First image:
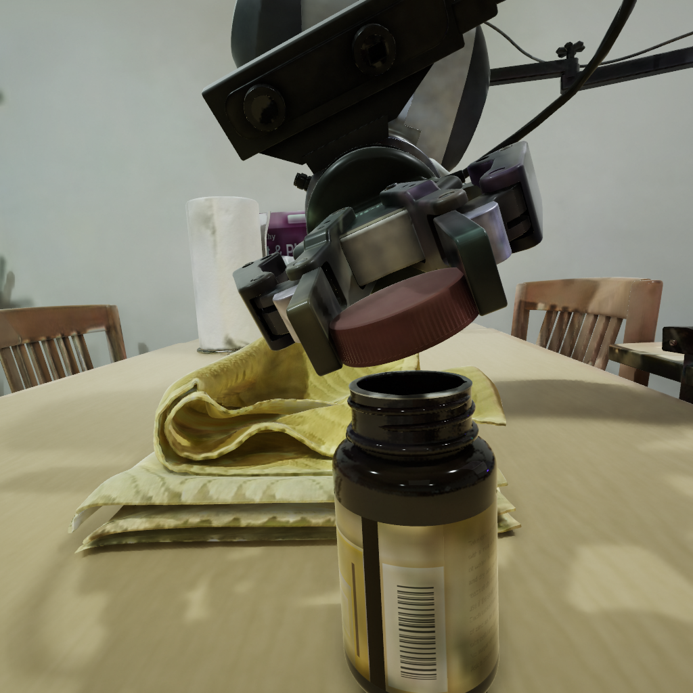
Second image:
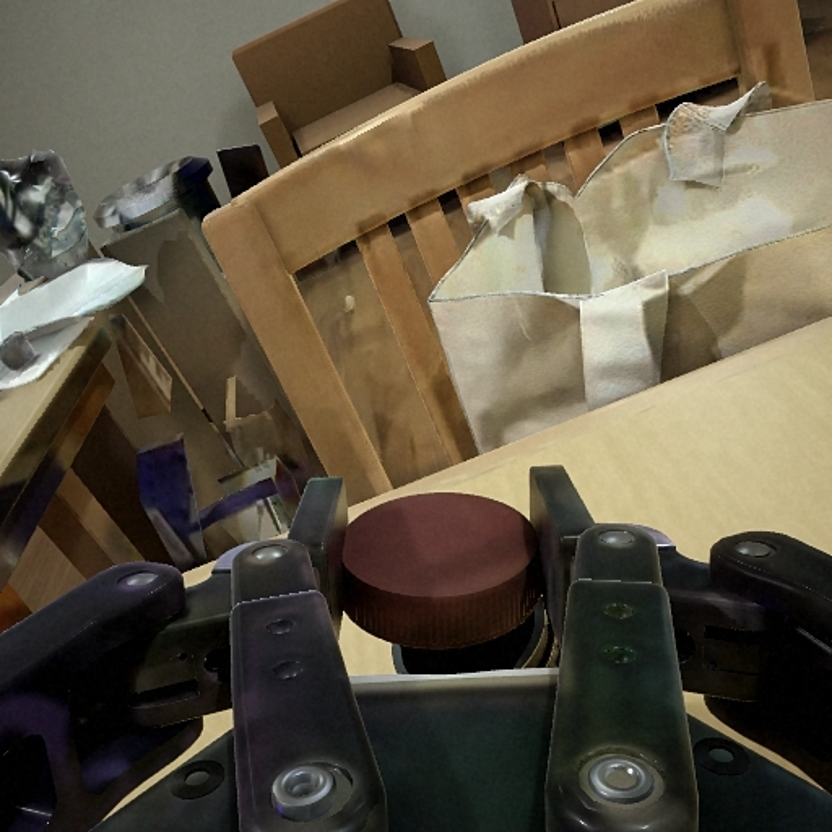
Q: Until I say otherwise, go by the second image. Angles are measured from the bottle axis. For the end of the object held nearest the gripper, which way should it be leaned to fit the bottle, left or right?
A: left

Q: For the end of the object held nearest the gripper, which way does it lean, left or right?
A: right

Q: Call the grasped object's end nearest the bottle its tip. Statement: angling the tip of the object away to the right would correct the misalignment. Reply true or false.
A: true

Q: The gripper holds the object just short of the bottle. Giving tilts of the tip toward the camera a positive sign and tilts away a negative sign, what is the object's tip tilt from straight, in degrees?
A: +5°

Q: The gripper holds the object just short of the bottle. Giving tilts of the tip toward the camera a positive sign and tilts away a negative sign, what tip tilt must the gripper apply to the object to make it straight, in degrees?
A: -5°
